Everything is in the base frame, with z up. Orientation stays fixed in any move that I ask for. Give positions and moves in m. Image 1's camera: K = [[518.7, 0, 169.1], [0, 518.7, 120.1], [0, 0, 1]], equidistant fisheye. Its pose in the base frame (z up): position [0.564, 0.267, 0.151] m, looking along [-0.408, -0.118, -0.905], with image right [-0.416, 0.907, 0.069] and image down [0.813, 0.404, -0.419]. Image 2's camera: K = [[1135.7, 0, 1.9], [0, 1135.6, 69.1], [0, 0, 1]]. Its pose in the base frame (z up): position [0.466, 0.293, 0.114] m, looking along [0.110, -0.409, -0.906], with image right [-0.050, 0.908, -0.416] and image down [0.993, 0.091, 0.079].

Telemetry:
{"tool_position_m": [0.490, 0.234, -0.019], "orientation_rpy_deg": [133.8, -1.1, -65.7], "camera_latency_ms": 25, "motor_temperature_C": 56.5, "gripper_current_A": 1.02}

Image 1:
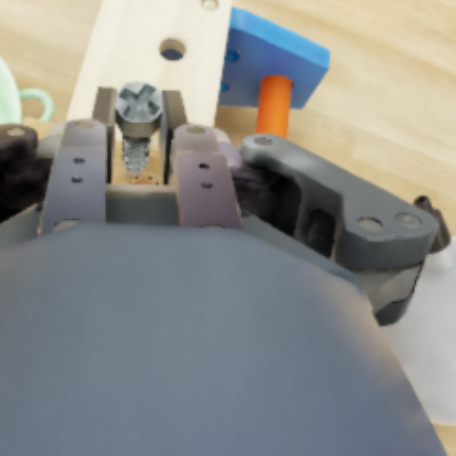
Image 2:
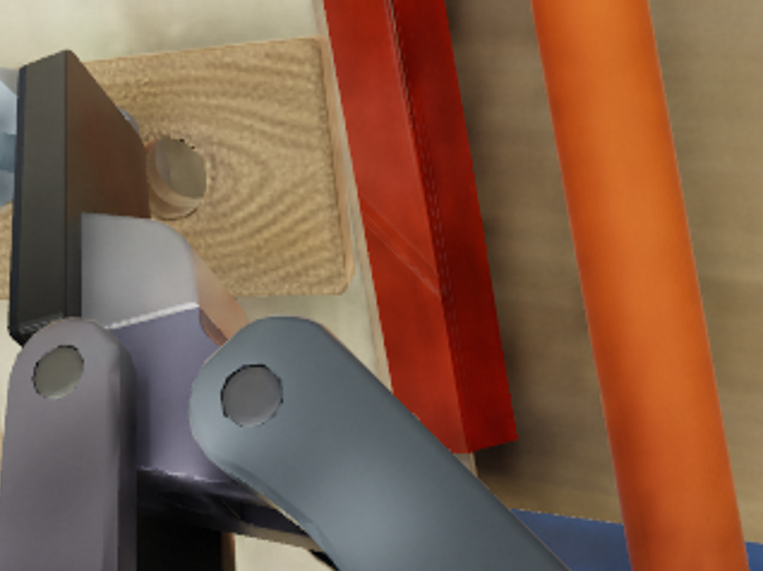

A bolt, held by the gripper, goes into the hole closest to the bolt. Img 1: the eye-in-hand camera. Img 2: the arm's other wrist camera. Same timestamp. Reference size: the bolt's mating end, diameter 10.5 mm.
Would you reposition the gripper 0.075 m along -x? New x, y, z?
[0.415, 0.234, -0.019]
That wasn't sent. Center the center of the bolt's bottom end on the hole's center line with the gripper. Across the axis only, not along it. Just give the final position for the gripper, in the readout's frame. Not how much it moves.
[0.497, 0.242, -0.019]
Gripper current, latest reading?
1.02 A
